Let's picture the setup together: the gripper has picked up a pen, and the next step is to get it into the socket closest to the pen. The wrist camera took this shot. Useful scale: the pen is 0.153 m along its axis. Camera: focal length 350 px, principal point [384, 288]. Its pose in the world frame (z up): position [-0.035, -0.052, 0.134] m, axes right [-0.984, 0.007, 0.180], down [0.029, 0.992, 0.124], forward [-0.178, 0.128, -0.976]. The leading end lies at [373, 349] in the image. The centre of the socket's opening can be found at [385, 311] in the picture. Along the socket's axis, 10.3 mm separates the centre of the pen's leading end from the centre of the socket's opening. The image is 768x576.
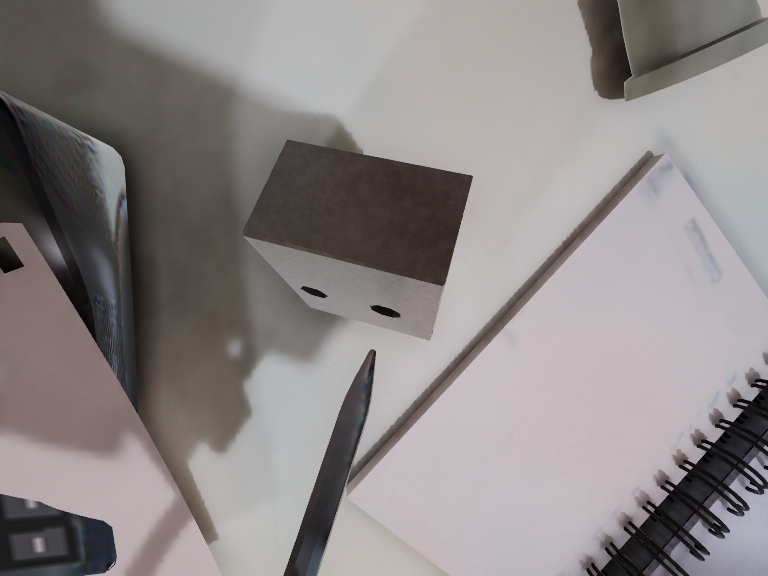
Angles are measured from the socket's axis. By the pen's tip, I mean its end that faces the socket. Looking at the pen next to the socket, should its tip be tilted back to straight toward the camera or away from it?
Its tip should be tilted back away from the camera.
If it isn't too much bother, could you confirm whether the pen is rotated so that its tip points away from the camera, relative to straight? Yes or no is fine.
No
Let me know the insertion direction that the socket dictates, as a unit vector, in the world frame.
[-0.37, -0.86, -0.36]
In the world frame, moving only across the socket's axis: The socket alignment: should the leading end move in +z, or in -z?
+z
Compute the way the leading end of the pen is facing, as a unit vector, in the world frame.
[-0.36, -0.87, -0.33]
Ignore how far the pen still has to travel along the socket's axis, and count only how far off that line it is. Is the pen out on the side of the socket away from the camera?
Yes
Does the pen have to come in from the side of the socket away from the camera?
Yes
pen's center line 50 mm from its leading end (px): [310, 553]
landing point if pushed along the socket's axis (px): [384, 314]
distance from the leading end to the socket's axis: 4 mm
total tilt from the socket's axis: 2 deg
